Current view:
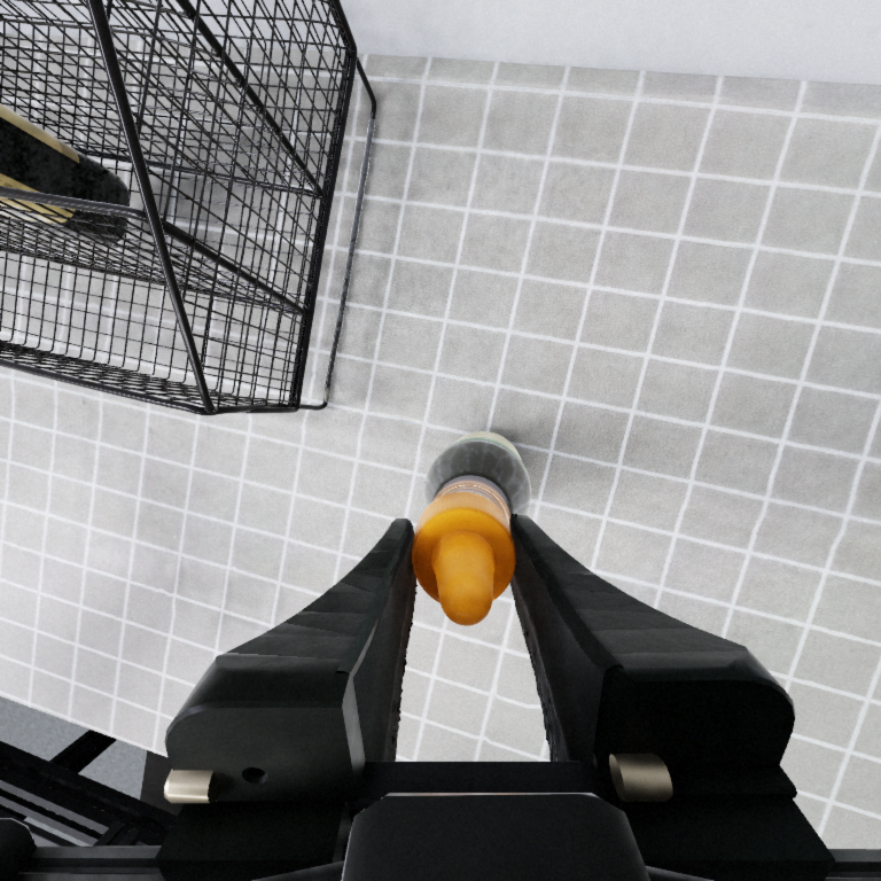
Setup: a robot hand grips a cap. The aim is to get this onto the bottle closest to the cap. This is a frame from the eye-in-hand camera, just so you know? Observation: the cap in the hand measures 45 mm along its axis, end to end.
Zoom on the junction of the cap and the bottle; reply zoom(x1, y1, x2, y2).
zoom(350, 460, 530, 640)
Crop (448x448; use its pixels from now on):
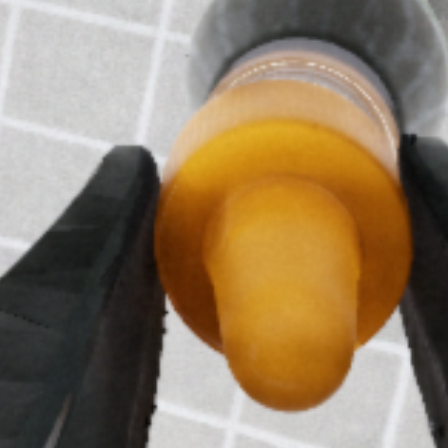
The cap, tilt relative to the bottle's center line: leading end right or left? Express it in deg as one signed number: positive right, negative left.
-6
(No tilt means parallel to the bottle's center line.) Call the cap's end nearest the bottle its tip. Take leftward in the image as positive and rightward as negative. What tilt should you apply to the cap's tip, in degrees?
-6°
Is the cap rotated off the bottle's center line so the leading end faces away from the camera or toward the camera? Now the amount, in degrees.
away, 2 degrees
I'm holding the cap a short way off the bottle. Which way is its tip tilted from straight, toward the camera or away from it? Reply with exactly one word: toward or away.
away
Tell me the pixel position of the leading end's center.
[280, 194]
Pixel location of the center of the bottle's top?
[294, 157]
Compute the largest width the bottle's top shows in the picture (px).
174 px
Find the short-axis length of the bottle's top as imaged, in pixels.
164 px
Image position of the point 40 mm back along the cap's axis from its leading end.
[289, 344]
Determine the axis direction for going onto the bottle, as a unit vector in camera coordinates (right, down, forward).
[0.15, -0.08, 0.98]
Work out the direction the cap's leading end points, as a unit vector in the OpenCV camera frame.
[0.04, -0.07, 1.00]
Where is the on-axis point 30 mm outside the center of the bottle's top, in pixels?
[274, 233]
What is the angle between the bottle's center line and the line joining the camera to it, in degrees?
18 degrees
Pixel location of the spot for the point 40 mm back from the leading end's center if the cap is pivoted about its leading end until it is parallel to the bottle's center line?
[237, 345]
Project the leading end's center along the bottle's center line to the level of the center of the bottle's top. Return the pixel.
[291, 155]
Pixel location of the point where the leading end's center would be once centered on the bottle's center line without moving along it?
[283, 197]
